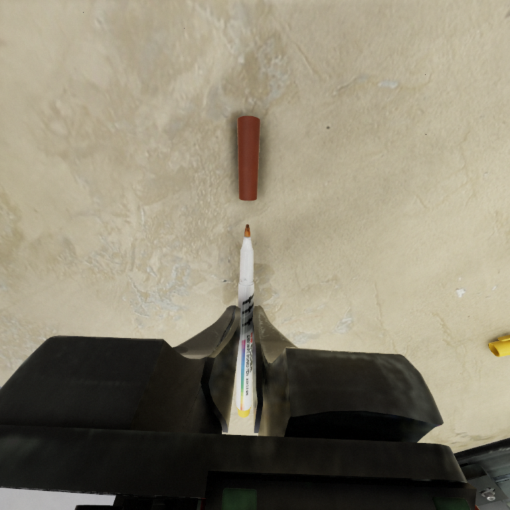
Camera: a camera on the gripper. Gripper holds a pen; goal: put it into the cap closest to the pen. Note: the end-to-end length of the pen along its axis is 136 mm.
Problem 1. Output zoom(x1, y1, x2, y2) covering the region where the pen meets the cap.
zoom(210, 190, 310, 290)
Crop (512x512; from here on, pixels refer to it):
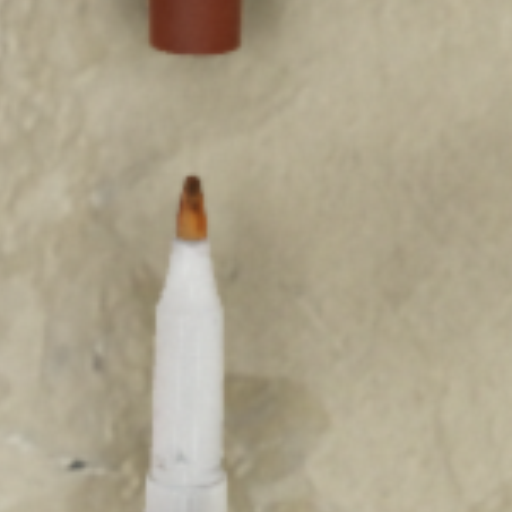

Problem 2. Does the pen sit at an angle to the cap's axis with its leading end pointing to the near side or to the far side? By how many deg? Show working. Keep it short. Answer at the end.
Leading end at [192, 175]
30 mm back along its center line: [187, 424]
If it were straight, that would be at [190, 399]
The difference has a component of 30.4 px to the near side
At about 4.21 px/mm, that's 30.4 / 4.21 = 7.2 mm
Its tail end leans asin(7.2 / 30) = 14° that way, so its leading end points to the far side
Answer: Far side, 14 degrees

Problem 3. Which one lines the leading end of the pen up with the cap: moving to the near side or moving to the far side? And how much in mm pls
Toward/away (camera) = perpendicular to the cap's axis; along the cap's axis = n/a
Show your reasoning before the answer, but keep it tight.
Leading end at [192, 175], cap at [195, 44]
Gap along the axis ≈ 12.9 mm
Pushed straight in, it lands at [193, 63]
Its miss has a component of 18.5 px to the near side
Scale that way ≈ 2.17 px/mm
Offset = 18.5 / 2.17 = 8.5 mm
Answer: Far side, 8.5 mm
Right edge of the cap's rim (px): [235, 45]
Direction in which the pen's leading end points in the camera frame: [0.03, -0.97, -0.23]
